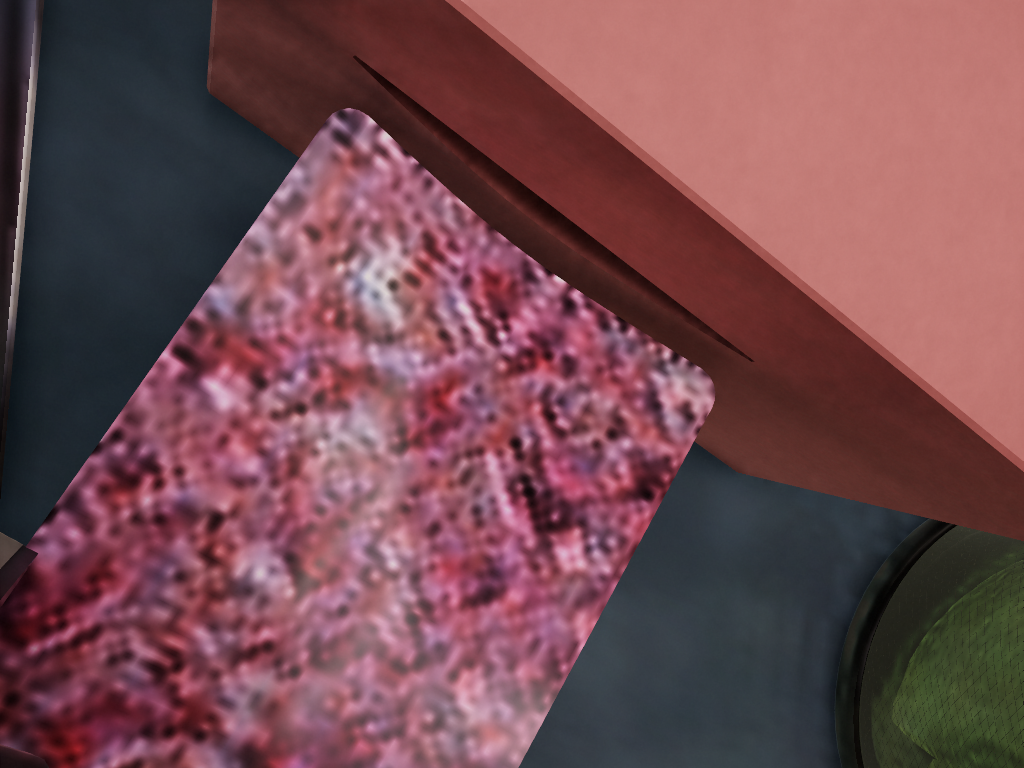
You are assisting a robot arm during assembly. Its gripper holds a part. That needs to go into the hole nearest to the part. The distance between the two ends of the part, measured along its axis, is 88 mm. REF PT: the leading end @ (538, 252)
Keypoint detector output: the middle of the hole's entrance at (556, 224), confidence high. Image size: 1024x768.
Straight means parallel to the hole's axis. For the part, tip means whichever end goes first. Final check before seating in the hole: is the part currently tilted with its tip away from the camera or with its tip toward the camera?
It is tilted with its tip 4.3° away from the camera.
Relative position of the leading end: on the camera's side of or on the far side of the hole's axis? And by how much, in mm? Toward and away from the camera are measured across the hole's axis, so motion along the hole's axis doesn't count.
0.3 mm to the far side
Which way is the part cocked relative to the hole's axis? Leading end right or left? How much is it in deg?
1.0° left
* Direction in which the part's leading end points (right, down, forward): [0.50, -0.84, 0.21]
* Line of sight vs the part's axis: 70.3°
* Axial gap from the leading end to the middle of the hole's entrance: 3.9 mm
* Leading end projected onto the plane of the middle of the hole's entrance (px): (555, 224)
